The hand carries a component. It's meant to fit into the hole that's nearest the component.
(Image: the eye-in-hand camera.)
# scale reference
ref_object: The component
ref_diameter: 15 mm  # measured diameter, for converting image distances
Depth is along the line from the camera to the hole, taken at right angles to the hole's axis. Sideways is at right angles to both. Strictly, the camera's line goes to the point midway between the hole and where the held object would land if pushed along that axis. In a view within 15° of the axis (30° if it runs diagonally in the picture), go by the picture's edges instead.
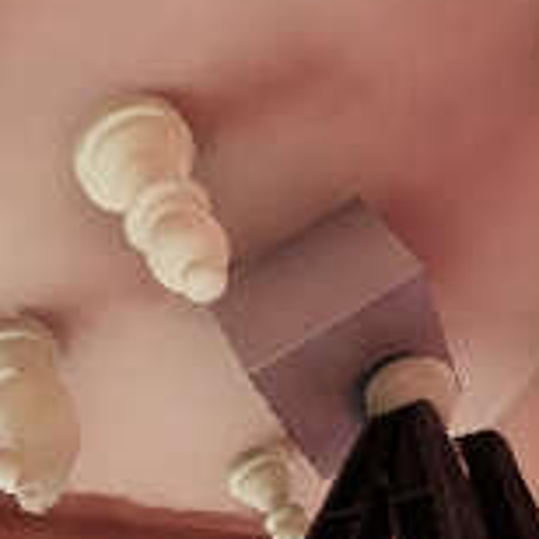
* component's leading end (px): (410, 389)
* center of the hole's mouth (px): (387, 388)
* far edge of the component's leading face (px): (426, 415)
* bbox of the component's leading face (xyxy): [365, 355, 454, 420]
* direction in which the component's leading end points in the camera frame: [-0.22, -0.48, 0.85]
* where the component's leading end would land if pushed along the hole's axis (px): (393, 368)
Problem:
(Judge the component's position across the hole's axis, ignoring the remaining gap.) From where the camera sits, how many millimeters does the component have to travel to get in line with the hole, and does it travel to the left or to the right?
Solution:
3.0 mm, to the left
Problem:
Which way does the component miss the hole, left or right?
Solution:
right
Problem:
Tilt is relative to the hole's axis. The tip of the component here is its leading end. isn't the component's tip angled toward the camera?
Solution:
no
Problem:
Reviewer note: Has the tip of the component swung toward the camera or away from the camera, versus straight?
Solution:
The tip has swung 12.6° away from the camera.
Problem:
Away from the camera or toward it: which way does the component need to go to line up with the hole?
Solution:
away
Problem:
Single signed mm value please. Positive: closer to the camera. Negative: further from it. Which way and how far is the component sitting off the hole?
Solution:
3.7
